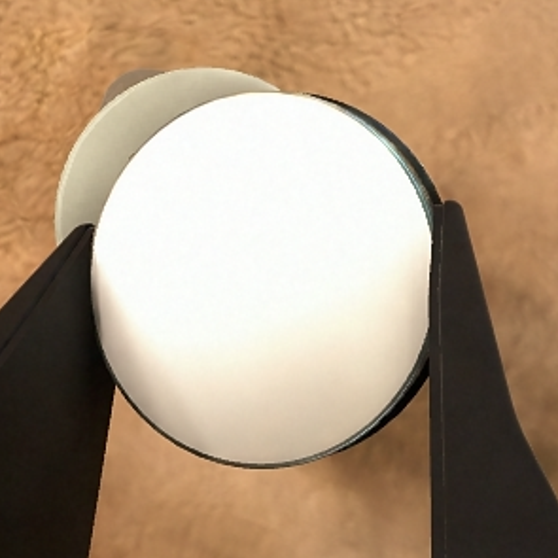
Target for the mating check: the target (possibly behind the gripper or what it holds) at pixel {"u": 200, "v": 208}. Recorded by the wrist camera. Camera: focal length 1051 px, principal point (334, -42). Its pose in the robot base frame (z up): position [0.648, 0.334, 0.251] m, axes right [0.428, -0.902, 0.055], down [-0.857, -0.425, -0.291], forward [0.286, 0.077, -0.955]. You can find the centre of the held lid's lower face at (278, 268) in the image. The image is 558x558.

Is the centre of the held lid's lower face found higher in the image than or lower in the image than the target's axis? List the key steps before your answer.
Leading end at (278, 268), target at (200, 208)
Gap along the axis ≈ 8.9 mm
Pushed straight on, it lands at (278, 269)
Its miss has a component of 60.6 px toward the bottom of the picture
Scale that way ≈ 7.8 px/mm
Offset = 60.6 / 7.8 = 7.8 mm
=> Lower
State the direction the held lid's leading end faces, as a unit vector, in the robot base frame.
[0.13, -0.20, -0.97]
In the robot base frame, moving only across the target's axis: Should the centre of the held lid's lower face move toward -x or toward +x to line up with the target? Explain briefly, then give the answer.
Move to the right ≈ -10.6 mm, along [0.43, -0.90, 0.00]
Move toward the bottom of the picture ≈ -7.8 mm, along [-0.90, -0.43, 0.00]
x: -10.6 × 0.43 + -7.8 × -0.9 = 2.5 mm
=> +x
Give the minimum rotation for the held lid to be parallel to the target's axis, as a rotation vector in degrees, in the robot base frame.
[11, 7, 0]
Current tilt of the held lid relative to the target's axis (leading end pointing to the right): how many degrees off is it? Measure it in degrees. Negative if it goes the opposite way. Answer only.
13
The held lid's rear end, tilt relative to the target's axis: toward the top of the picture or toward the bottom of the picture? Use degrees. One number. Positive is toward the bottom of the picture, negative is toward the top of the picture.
2
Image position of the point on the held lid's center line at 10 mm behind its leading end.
(259, 271)
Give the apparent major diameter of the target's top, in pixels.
299 px
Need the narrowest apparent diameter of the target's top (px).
287 px
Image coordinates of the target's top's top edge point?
(205, 64)
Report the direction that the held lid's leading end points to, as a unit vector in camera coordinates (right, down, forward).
[0.18, 0.26, 0.95]
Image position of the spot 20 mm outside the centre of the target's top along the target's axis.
(188, 197)
